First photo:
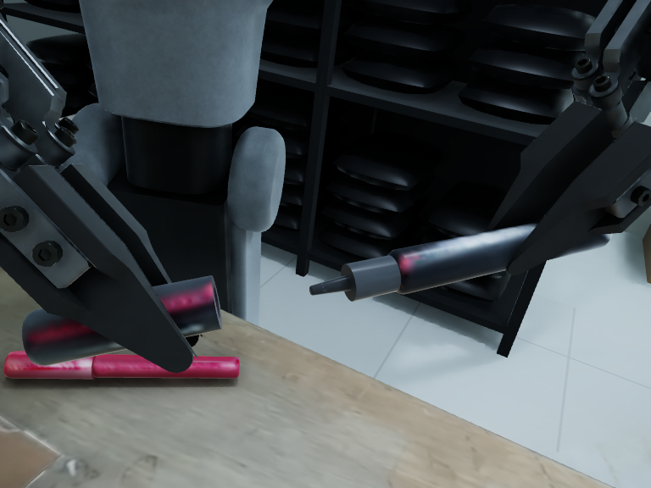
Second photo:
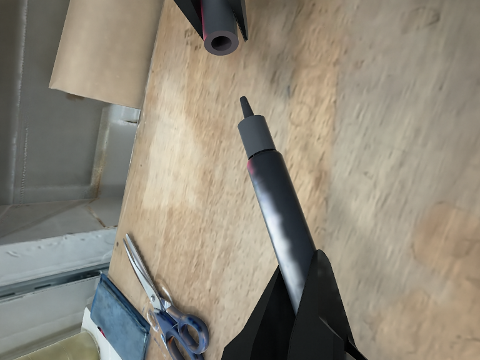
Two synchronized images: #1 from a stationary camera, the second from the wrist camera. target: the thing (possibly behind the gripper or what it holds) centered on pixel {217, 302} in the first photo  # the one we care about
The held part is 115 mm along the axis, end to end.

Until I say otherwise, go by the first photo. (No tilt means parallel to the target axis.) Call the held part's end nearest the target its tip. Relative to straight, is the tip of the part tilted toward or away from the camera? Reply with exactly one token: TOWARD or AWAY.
TOWARD
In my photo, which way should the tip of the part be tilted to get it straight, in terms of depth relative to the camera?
Away from the camera
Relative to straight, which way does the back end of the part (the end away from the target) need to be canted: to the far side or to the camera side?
Camera side
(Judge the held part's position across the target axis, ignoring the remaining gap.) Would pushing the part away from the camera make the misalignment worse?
Yes
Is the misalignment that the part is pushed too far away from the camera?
Yes
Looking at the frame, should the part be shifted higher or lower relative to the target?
Higher
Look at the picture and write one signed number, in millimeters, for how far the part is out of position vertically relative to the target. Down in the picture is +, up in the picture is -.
+2 mm
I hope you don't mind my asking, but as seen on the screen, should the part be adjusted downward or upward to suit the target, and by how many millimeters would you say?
Upward, 2 mm
